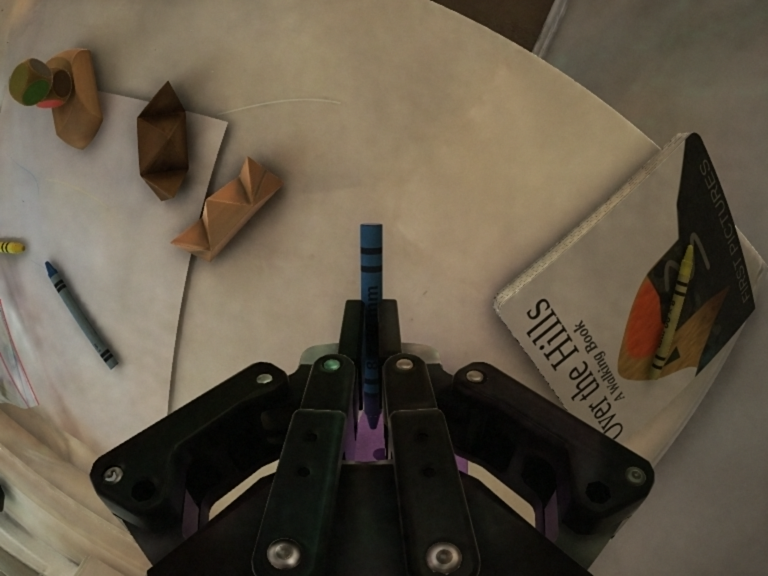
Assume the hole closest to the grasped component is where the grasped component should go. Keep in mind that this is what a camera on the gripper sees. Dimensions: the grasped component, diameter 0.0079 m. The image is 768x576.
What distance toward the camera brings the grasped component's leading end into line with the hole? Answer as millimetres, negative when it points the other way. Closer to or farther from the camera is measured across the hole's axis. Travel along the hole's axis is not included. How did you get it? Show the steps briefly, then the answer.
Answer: Leading end at x=373, y=428, hole at x=383, y=454
Gap along the axis ≈ 8.3 mm
Pushed straight in, it lands at x=371, y=443
Its miss has a component of 10.3 px away from the camera
Scale that way ≈ 1.44 px/mm
Offset = 10.3 / 1.44 = 7.2 mm
So: 7.2
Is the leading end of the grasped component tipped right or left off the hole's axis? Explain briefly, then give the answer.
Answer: Leading end at x=373, y=428
50 mm back along its center line: x=371, y=320
If it were straight, that would be at x=383, y=321
The difference has a component of 11.8 px left
At about 2.66 px/mm, that's 11.8 / 2.66 = 4.4 mm
Its tail end leans asin(4.4 / 50) = 5° that way, so its leading end points right
So: Right
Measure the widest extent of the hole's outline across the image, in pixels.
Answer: 21 px
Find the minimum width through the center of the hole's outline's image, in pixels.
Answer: 13 px
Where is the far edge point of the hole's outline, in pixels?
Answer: x=384, y=448
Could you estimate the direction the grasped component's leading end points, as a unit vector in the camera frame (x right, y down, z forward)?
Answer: [0.00, 0.97, 0.26]
